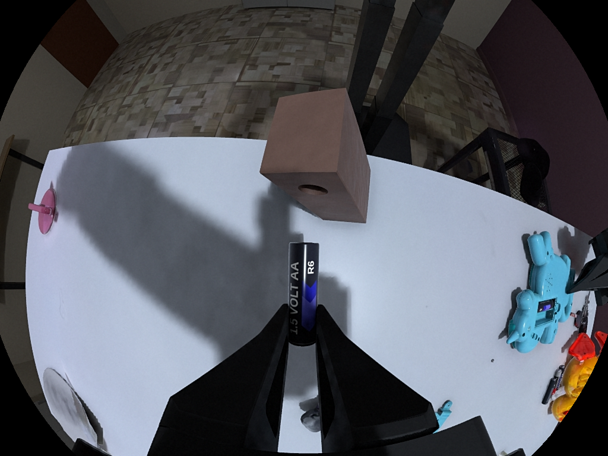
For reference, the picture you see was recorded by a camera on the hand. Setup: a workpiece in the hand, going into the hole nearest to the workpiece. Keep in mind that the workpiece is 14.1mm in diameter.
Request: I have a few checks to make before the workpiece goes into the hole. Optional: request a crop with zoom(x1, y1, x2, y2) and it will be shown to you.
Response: zoom(180, 140, 420, 380)
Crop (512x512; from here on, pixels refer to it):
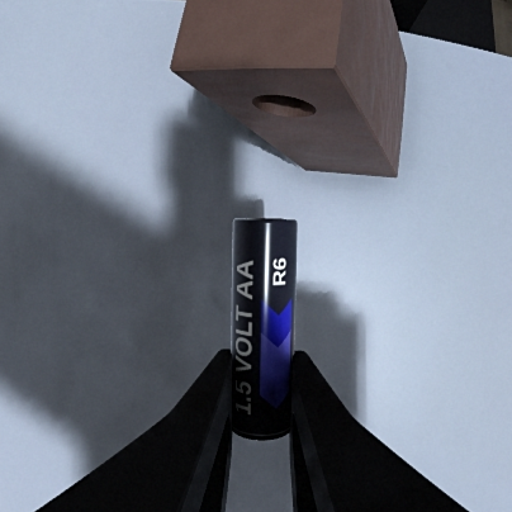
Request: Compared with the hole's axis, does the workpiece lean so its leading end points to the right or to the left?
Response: left
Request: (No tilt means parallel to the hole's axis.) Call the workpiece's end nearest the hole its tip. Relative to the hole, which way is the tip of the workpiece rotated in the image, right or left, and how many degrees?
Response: Left, 8 degrees
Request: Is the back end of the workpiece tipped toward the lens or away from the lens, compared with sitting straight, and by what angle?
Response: Away from the lens, 5°
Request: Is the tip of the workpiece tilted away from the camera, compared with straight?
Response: No
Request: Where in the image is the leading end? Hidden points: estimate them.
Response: x=265, y=218
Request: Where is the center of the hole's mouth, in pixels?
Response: x=284, y=106
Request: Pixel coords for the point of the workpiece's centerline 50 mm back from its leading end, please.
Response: x=261, y=431
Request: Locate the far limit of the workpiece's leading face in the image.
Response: x=265, y=218
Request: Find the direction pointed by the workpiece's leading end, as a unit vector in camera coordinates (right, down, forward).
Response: [0.02, -1.00, 0.06]
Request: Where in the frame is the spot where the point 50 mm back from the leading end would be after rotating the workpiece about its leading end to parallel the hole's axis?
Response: x=230, y=435
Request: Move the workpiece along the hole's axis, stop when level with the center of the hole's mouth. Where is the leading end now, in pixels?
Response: x=282, y=106
